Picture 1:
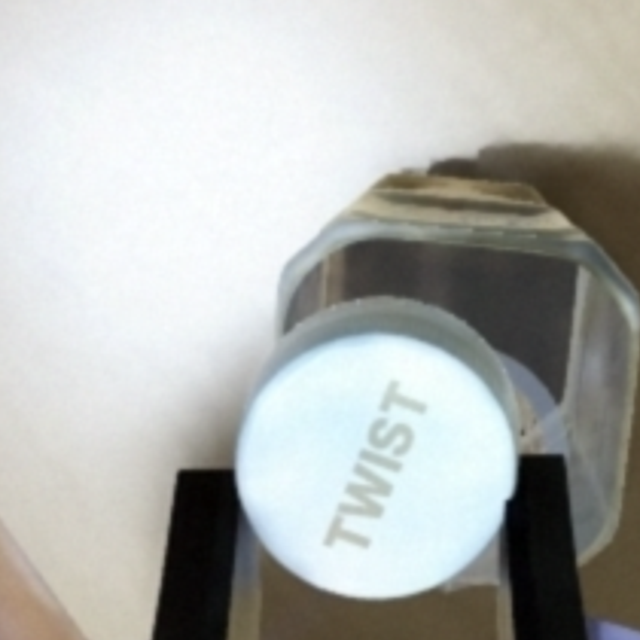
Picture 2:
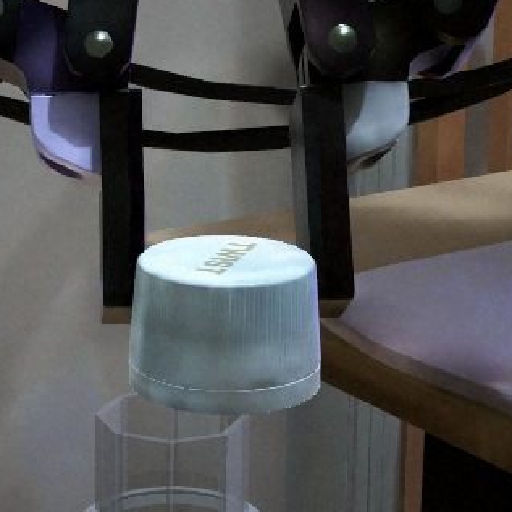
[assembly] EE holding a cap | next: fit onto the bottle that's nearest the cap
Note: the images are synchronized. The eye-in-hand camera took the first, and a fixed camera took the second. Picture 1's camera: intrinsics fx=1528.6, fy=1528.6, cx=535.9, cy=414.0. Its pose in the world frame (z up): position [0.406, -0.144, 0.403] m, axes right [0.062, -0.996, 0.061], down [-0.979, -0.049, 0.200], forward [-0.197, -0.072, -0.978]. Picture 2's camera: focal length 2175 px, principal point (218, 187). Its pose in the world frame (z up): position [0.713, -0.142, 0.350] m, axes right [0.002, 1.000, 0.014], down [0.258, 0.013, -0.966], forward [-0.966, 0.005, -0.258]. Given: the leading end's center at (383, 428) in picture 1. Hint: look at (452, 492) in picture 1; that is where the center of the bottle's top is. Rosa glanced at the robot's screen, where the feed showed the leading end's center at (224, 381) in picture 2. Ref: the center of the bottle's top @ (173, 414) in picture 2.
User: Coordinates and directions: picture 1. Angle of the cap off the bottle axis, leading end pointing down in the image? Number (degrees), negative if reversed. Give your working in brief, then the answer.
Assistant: Leading end at (383, 428)
20 mm back along its center line: (375, 468)
If it were straight, that would be at (376, 467)
The difference has a component of 0.1 px down in the image
At about 9.16 px/mm, that's 0.1 / 9.16 = 0.0 mm
Its back end leans asin(0.0 / 20) = 0° that way
=> 0
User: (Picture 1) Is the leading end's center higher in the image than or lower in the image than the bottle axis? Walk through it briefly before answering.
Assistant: Leading end at (383, 428), bottle at (452, 492)
Gap along the axis ≈ 9.9 mm
Pushed straight on, it lands at (386, 411)
Its miss has a component of 81.0 px up in the image
Scale that way ≈ 7.73 px/mm
Offset = 81.0 / 7.73 = 10.5 mm
=> higher
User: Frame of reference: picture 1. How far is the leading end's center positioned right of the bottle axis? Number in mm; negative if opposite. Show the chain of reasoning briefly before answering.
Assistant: Leading end at (383, 428), bottle at (452, 492)
Gap along the axis ≈ 9.9 mm
Pushed straight on, it lands at (386, 411)
Its miss has a component of 64.5 px left
Scale that way ≈ 7.95 px/mm
Offset = 64.5 / 7.95 = 8.1 mm
=> -8.1
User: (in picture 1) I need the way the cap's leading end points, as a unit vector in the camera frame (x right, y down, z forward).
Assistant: [-0.05, -0.20, 0.98]
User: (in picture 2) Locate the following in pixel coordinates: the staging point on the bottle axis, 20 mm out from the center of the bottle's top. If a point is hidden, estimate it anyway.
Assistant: (174, 304)
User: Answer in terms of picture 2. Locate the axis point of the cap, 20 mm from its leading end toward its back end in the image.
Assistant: (227, 267)
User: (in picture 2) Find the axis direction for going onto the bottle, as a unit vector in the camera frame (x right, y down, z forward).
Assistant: [-0.01, 0.97, 0.26]
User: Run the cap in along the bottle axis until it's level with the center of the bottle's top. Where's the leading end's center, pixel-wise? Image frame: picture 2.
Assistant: (223, 436)
